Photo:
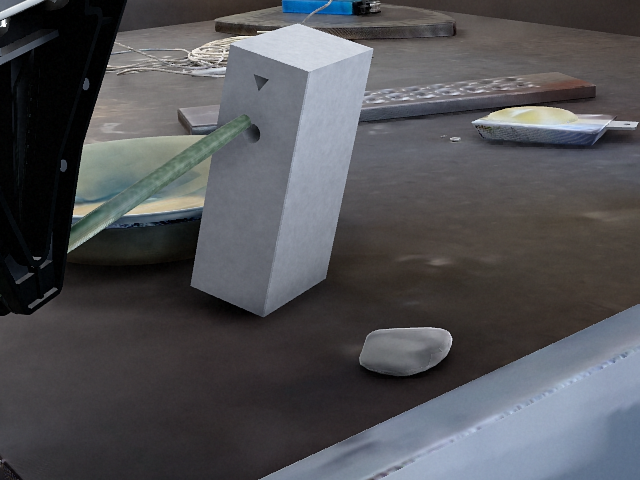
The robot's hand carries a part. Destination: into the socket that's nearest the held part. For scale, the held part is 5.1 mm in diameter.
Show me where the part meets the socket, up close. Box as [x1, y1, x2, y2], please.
[200, 60, 300, 160]
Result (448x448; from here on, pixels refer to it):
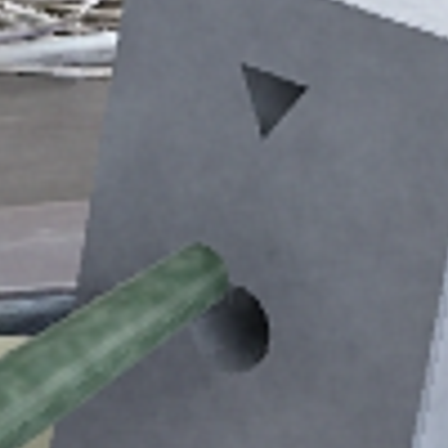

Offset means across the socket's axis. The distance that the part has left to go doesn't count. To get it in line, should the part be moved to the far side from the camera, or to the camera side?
To the far side from the camera, 2.4 mm.

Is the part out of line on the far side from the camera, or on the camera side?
On the camera side, 2.4 mm.

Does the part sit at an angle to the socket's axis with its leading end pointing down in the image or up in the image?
up

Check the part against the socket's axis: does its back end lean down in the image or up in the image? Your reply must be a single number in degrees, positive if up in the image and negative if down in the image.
-7.8

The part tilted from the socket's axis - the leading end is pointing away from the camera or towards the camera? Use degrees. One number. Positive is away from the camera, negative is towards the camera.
-3.8

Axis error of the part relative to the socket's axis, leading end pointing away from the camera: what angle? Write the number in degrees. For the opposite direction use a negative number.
-3.8

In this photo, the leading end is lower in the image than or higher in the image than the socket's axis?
higher

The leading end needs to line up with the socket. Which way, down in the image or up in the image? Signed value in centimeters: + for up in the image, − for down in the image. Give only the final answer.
-0.40
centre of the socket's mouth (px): (230, 328)
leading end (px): (210, 267)
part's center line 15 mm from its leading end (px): (82, 353)
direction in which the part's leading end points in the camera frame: [0.48, -0.41, 0.78]
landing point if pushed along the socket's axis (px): (236, 257)
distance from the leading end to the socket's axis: 0.47 cm
